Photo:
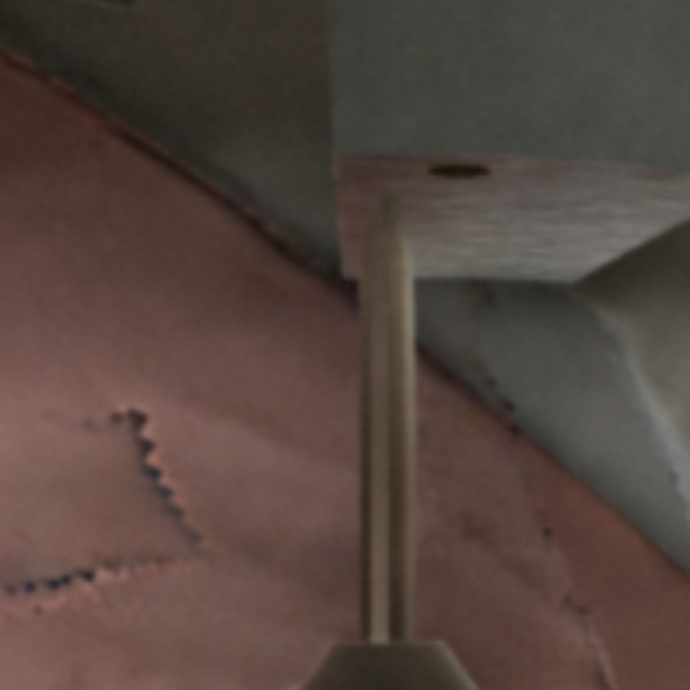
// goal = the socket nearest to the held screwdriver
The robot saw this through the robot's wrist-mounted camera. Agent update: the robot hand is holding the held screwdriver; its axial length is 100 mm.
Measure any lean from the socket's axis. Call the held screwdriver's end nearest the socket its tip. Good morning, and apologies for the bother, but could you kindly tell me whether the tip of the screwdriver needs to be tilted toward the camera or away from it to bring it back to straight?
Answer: Toward

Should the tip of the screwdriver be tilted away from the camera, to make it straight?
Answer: No

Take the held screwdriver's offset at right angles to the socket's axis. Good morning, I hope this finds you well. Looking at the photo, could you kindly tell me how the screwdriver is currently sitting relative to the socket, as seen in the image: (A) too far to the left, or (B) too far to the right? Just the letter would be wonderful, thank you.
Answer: A

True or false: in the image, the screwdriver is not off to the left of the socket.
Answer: False

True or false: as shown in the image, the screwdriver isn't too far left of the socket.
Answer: False
